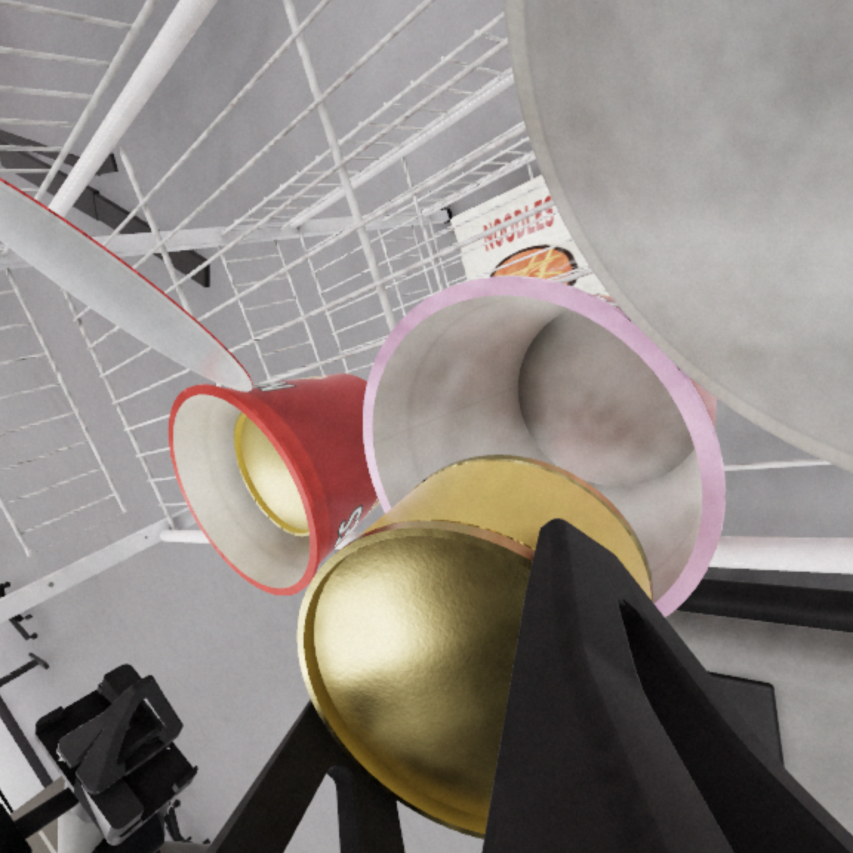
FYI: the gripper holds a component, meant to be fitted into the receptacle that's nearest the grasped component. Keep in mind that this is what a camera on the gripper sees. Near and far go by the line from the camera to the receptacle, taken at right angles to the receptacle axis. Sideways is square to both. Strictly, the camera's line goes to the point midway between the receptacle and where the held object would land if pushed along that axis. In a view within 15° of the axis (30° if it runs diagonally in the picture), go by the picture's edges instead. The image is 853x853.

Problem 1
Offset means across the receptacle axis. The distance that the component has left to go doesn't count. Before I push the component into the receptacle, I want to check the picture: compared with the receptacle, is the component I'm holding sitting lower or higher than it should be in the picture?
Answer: lower
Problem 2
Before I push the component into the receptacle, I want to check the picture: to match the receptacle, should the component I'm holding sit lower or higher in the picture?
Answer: higher
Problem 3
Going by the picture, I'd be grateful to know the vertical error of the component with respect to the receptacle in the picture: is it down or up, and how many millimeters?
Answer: Down, 17.8 mm
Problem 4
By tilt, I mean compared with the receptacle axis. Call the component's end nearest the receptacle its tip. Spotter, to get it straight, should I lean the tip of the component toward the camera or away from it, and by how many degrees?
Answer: Toward the camera, 14°
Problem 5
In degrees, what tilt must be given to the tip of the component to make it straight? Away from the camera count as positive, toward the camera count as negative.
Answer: -14°
